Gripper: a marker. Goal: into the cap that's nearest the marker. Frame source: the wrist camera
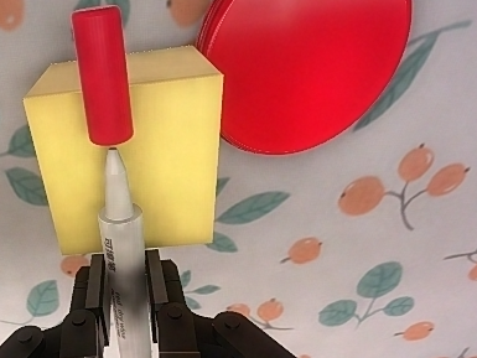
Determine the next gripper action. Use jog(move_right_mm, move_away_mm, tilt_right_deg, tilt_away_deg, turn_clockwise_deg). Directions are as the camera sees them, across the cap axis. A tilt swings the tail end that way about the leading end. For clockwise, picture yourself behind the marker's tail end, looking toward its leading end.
jog(0.1, 1.7, 1, 1, 0)
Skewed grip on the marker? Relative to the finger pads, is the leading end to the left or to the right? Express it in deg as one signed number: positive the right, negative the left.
0.0
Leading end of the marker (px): (112, 148)
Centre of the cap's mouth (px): (111, 138)
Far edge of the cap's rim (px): (110, 131)
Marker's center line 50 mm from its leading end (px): (125, 260)
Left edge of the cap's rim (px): (92, 140)
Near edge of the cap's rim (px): (112, 145)
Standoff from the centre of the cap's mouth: 3 mm
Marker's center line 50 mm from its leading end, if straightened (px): (127, 259)
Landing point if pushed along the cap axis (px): (111, 140)
